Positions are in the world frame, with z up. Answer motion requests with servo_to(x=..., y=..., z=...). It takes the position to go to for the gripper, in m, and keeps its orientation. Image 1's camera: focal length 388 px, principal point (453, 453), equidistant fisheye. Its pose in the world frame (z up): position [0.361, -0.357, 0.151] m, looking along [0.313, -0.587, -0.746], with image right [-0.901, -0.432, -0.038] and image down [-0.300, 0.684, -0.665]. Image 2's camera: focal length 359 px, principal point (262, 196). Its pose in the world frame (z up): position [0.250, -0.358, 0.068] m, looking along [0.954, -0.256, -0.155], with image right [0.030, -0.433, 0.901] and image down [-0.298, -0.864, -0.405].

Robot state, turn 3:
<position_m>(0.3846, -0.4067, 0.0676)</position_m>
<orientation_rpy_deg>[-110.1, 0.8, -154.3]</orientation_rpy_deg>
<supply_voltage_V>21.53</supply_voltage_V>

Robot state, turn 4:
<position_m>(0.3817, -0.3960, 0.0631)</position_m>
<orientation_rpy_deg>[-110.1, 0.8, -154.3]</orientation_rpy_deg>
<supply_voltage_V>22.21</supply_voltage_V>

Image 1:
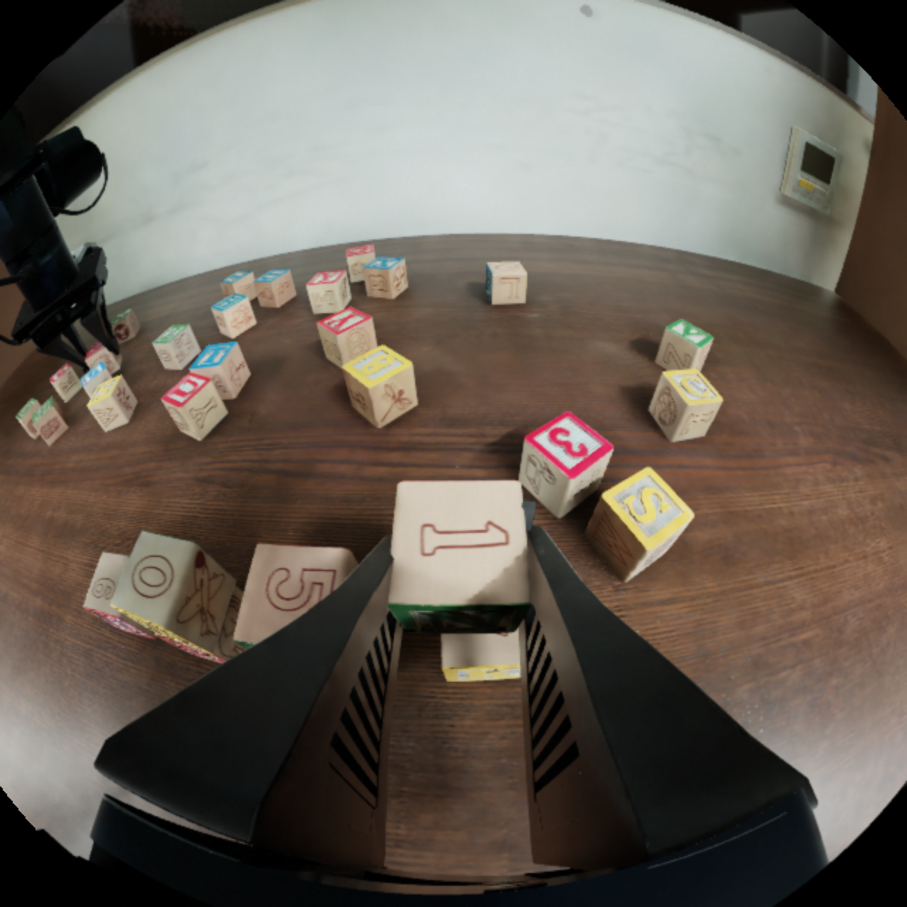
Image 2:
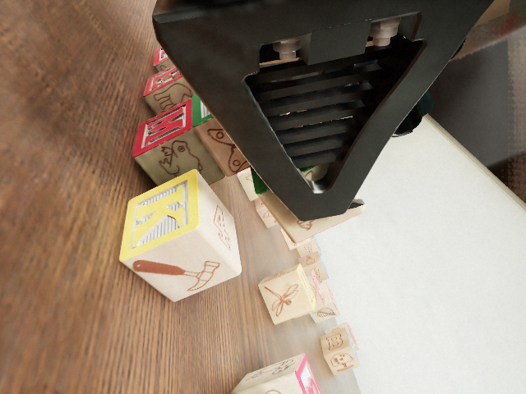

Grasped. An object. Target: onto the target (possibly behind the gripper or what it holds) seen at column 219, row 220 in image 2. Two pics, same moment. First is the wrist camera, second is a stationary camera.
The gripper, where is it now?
(0.3817, -0.3960, 0.0631)
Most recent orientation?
[-110.1, 0.8, -154.3]
